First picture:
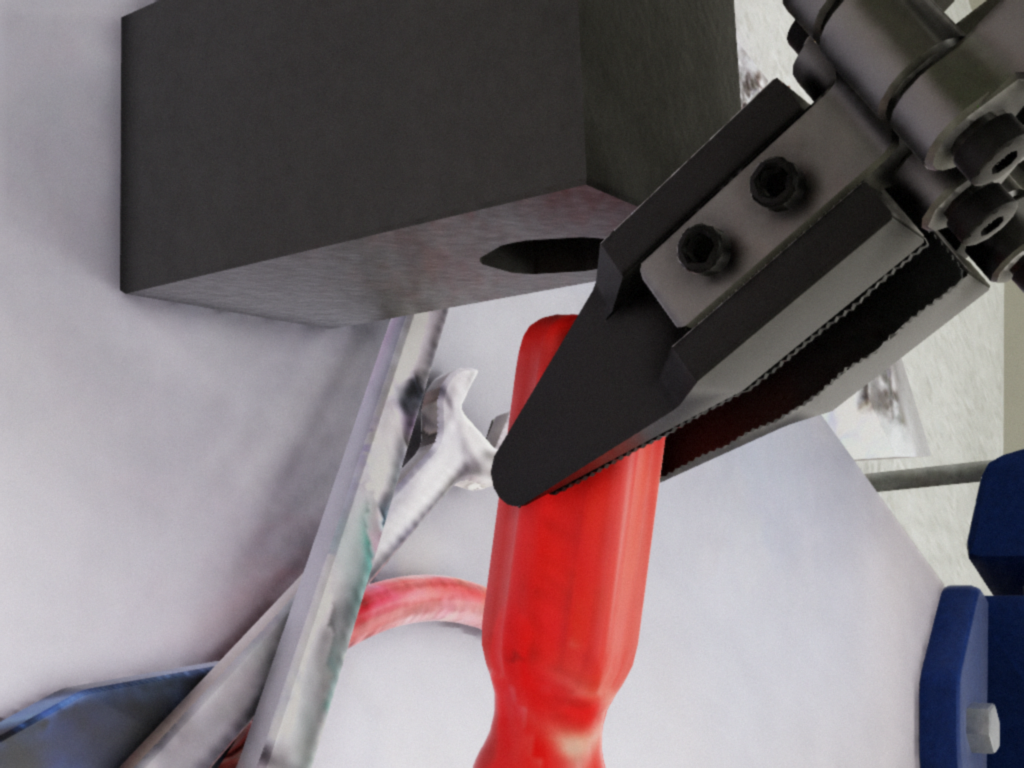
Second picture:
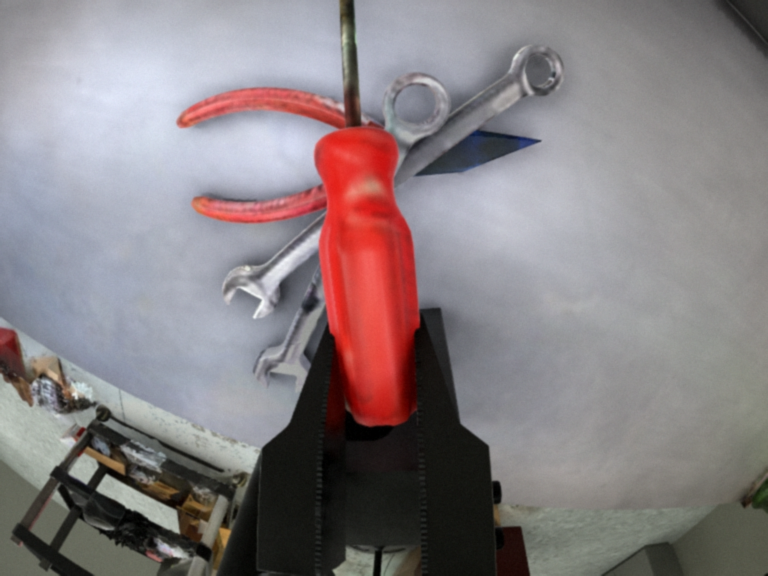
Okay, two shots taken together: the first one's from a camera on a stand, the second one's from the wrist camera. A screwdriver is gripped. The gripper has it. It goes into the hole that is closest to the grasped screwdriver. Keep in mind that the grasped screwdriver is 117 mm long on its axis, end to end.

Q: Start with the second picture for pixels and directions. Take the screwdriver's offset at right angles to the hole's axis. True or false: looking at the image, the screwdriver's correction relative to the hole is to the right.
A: False

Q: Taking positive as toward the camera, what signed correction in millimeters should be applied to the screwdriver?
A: -12.9 mm

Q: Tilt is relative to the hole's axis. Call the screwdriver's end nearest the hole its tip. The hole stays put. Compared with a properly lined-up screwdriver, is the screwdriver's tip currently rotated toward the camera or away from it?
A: The tip is rotated 12° toward the camera.

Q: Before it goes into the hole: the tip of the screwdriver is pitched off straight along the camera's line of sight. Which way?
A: Toward the lens

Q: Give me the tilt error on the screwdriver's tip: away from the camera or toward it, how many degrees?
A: Toward the camera, 12°

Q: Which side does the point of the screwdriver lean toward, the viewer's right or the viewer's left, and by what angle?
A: The viewer's left, 3°
